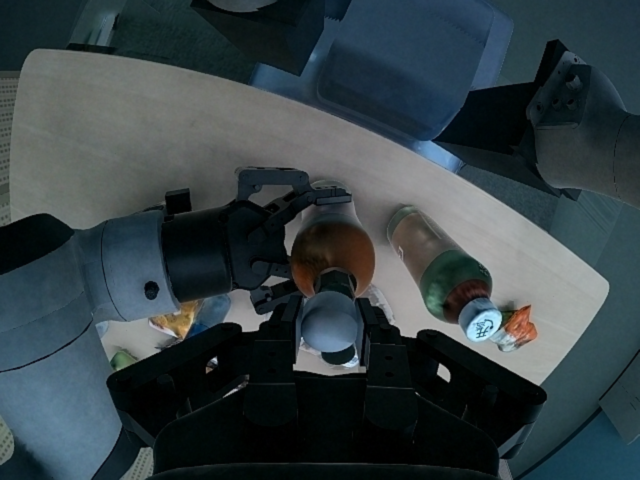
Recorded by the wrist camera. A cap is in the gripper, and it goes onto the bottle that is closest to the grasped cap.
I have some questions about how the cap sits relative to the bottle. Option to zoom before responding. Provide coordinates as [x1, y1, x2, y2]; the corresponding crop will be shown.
[270, 280, 370, 380]
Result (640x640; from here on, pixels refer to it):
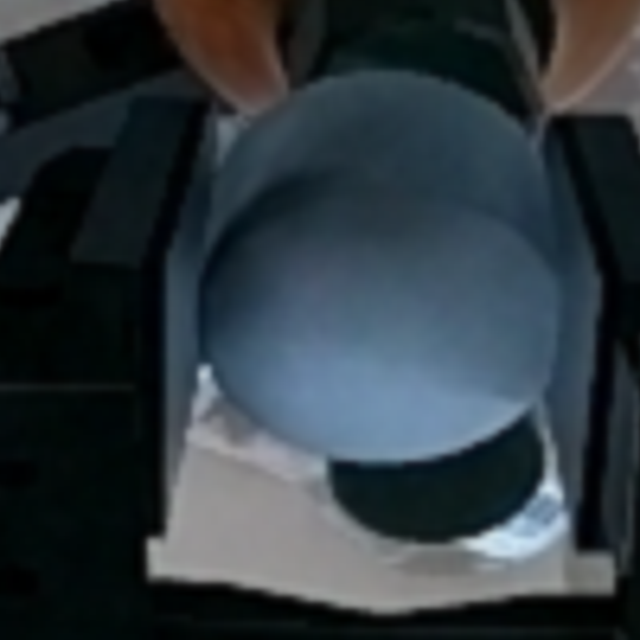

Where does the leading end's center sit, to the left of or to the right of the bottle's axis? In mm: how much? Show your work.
Leading end at (382, 208), bottle at (418, 115)
Gap along the axis ≈ 15.8 mm
Pushed straight on, it lands at (377, 108)
Its miss has a component of 40.3 px left
Scale that way ≈ 10.69 px/mm
Offset = 40.3 / 10.69 = 3.8 mm
Answer: 3.8 mm left

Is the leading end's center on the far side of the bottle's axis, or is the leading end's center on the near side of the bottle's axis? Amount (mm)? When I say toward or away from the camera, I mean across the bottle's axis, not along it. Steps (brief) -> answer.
Leading end at (382, 208), bottle at (418, 115)
Gap along the axis ≈ 15.8 mm
Pushed straight on, it lands at (377, 108)
Its miss has a component of 9.4 px to the near side
Scale that way ≈ 8.83 px/mm
Offset = 9.4 / 8.83 = 1.1 mm
Answer: 1.1 mm to the near side

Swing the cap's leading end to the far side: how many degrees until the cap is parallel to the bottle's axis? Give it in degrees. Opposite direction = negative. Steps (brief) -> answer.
If it were straight, the cap would be seen about 37° from end-on
It's seen about 37° from end-on
Its tail end leans 37 - 37 = 0°
Answer: 0
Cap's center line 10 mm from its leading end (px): (381, 281)
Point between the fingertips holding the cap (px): (376, 240)
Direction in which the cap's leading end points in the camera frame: [0.04, -0.38, 0.92]
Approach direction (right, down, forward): [0.00, -0.38, 0.93]
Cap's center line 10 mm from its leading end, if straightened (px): (386, 281)
